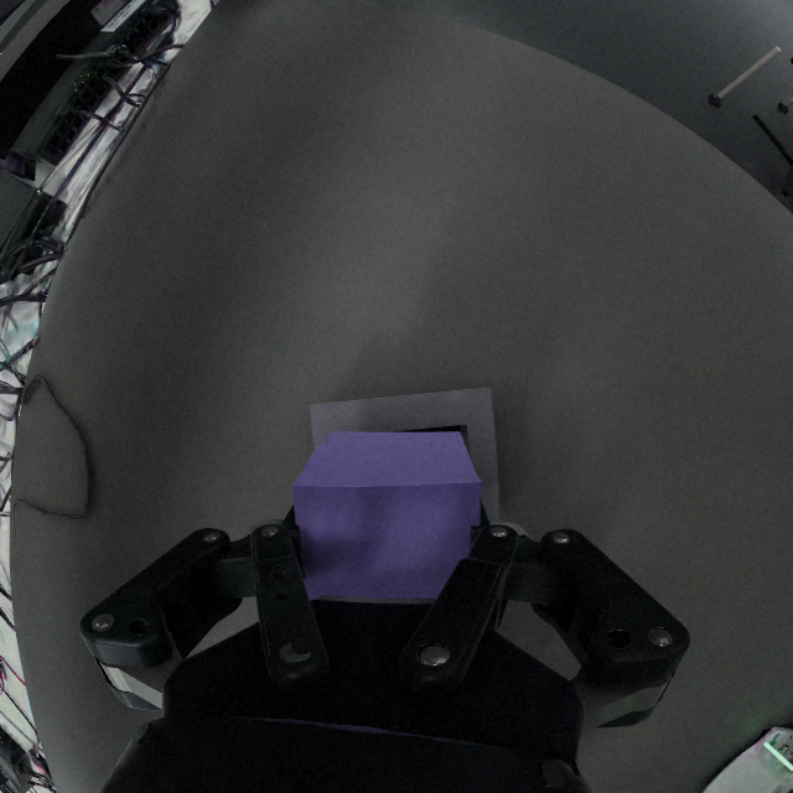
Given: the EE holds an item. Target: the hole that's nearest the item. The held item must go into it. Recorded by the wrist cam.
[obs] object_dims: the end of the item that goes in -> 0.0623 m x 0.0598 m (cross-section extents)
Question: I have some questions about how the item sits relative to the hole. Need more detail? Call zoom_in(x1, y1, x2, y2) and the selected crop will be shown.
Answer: zoom_in(280, 340, 550, 610)
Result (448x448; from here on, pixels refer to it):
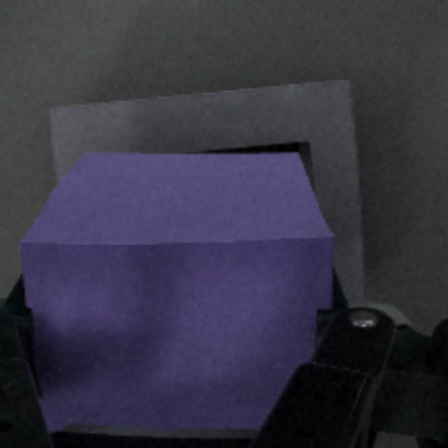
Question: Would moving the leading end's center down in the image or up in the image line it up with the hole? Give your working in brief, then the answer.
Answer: Leading end at (193, 250), hole at (220, 245)
Gap along the axis ≈ 18.0 mm
Pushed straight in, it lands at (195, 236)
Its miss has a component of 8.2 px up in the image
Scale that way ≈ 3.09 px/mm
Offset = 8.2 / 3.09 = 2.7 mm
Answer: down
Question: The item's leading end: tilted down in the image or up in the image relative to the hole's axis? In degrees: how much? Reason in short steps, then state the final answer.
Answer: Leading end at (193, 250)
50 mm back along its center line: (180, 340)
If it were straight, that would be at (183, 306)
The difference has a component of 34.9 px down in the image
At about 4.29 px/mm, that's 34.9 / 4.29 = 8.1 mm
Its rear end leans asin(8.1 / 50) = 9° that way, so its leading end points up in the image
Answer: up, 9°
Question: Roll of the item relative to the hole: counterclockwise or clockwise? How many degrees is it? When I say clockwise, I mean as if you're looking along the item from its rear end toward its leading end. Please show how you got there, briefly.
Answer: Across its leading end, its midline runs from (88, 248) to (299, 250)
Matched to the hole, that would run from (89, 257) to (299, 241)
So it's rolled about 5° clockwise
Answer: clockwise, 5°
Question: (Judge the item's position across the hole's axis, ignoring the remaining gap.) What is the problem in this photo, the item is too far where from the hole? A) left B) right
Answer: A
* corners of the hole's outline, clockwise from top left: (110, 159), (315, 140), (327, 326), (132, 343)
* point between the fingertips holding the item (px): (187, 278)
